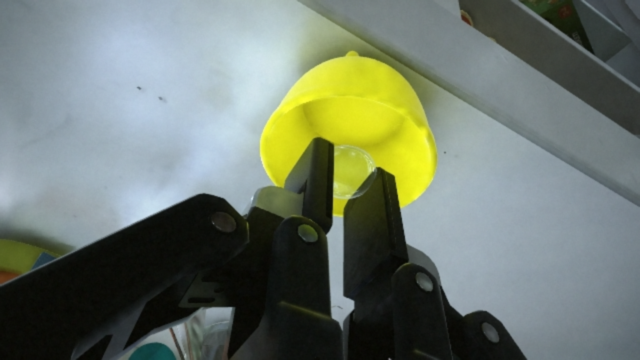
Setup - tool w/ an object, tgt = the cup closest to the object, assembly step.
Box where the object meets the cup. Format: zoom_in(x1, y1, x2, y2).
zoom_in(160, 0, 500, 340)
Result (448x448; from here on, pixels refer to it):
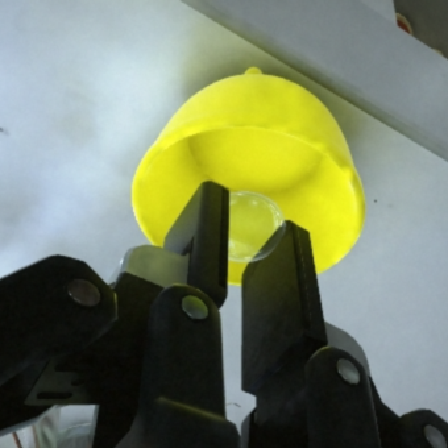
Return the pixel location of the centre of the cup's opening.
(244, 216)
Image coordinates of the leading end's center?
(243, 220)
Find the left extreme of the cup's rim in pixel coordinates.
(138, 201)
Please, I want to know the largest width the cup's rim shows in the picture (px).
218 px
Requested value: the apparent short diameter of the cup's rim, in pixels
153 px
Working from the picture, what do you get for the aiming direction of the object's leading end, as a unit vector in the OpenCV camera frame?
[0.04, -0.62, 0.79]
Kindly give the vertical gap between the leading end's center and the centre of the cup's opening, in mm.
5 mm
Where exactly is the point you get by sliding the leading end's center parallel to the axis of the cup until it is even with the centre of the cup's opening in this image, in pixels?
(245, 206)
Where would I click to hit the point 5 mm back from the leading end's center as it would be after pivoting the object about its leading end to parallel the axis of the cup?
(241, 235)
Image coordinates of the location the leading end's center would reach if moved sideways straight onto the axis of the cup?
(242, 230)
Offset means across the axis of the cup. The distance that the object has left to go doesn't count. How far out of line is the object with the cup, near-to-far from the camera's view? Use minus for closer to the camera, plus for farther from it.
-4 mm
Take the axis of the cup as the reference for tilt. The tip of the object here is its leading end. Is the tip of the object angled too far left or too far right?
Too far left
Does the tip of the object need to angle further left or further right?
Further right
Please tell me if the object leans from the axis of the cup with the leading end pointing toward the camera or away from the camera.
away
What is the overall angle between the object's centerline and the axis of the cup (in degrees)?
11.3°
